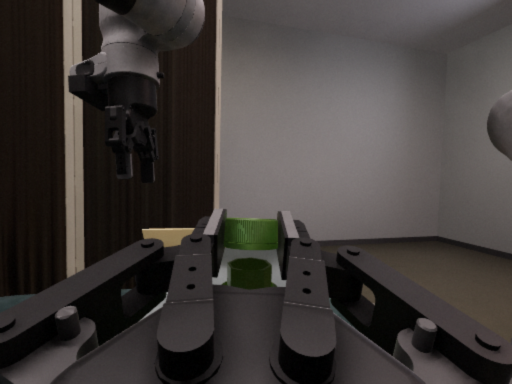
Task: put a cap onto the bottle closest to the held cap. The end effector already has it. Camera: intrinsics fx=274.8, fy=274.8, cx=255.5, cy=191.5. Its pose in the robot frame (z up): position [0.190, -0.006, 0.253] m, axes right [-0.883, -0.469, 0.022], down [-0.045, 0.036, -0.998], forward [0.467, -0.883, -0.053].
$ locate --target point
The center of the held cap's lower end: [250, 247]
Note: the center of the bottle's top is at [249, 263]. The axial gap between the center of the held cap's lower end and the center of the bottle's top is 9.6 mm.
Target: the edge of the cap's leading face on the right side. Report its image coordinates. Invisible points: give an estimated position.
[277, 247]

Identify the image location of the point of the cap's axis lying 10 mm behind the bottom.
[251, 228]

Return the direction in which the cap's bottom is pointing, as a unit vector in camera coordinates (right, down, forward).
[-0.03, 1.00, -0.09]

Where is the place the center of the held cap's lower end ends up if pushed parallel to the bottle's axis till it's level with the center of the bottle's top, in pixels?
[250, 264]

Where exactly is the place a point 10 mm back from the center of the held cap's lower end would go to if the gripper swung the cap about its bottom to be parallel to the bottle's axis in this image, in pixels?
[251, 229]

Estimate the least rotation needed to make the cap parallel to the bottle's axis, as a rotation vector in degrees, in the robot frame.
[-8, -3, 0]

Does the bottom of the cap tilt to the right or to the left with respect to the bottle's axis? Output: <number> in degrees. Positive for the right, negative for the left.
-1

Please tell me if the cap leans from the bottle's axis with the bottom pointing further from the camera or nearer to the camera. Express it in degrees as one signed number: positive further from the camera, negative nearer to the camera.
-8

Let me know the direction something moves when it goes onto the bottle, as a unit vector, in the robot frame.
[0.00, 0.00, -1.00]

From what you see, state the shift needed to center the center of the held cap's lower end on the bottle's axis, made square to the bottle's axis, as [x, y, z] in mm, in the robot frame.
[0.6, 0.1, 0.0]
